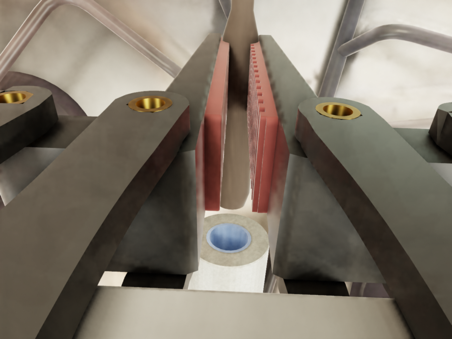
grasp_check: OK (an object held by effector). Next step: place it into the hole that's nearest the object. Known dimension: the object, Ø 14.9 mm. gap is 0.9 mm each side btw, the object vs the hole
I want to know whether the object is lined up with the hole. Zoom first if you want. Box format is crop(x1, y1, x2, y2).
crop(90, 60, 300, 270)
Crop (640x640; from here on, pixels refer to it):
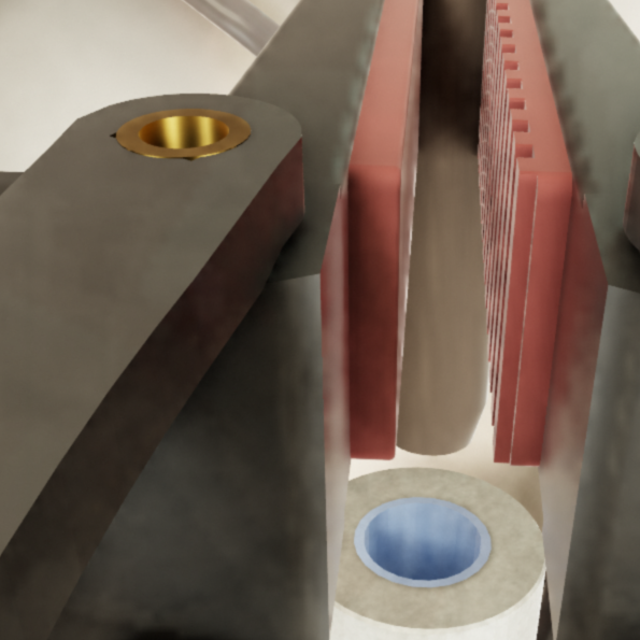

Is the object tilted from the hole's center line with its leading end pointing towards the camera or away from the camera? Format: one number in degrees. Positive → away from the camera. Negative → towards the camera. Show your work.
Leading end at [429, 437]
50 mm back along its center line: [451, 67]
If it were straight, that would be at [452, 72]
The difference has a component of 4.7 px away from the camera
At about 2.2 px/mm, that's 4.7 / 2.2 = 2.1 mm
Its tail end leans asin(2.1 / 50) = 2° that way, so its leading end points towards the camera
So: -2

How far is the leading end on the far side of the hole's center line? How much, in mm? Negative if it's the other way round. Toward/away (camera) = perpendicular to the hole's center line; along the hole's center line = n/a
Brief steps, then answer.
Leading end at [429, 437], hole at [422, 539]
Gap along the axis ≈ 16.2 mm
Pushed straight in, it lands at [423, 530]
Its miss has a component of 8.9 px away from the camera
Scale that way ≈ 4.54 px/mm
Offset = 8.9 / 4.54 = 2.0 mm
So: 2.0
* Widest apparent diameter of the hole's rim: 118 px
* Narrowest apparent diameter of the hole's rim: 77 px
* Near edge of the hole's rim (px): [420, 580]
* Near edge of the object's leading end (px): [427, 462]
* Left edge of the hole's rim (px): [363, 535]
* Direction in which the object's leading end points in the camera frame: [-0.04, 0.90, 0.44]
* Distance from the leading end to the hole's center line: 2.0 mm
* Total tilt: 2°
